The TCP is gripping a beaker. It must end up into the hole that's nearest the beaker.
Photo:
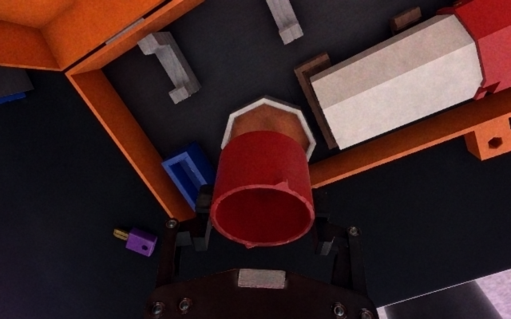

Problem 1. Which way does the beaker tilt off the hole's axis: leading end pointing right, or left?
Left
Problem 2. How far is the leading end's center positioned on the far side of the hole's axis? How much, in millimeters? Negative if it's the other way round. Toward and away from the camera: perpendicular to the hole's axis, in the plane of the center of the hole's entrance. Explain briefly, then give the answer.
Leading end at [263, 164], hole at [267, 145]
Gap along the axis ≈ 32.7 mm
Pushed straight in, it lands at [267, 145]
Its miss has a component of 0.6 px closer to the camera
Scale that way ≈ 1.24 px/mm
Offset = 0.6 / 1.24 = 0.5 mm
Answer: -0.5
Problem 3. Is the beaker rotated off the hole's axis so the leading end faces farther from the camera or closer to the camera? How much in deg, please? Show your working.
If it were straight, the beaker would be seen about 27° from end-on
It's seen about 45° from end-on
Its rear end leans 45 - 27 = 18° farther from the camera, so its leading end points closer to the camera
Answer: 18 degrees closer
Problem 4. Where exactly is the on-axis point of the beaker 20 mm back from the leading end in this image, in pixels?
[262, 188]
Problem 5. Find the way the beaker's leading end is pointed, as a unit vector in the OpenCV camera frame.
[0.03, -0.69, 0.72]
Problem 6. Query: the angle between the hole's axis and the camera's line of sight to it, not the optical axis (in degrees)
23
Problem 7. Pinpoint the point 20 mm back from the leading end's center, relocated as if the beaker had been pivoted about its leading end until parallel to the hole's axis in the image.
[259, 179]
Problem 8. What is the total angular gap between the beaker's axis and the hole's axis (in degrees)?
19
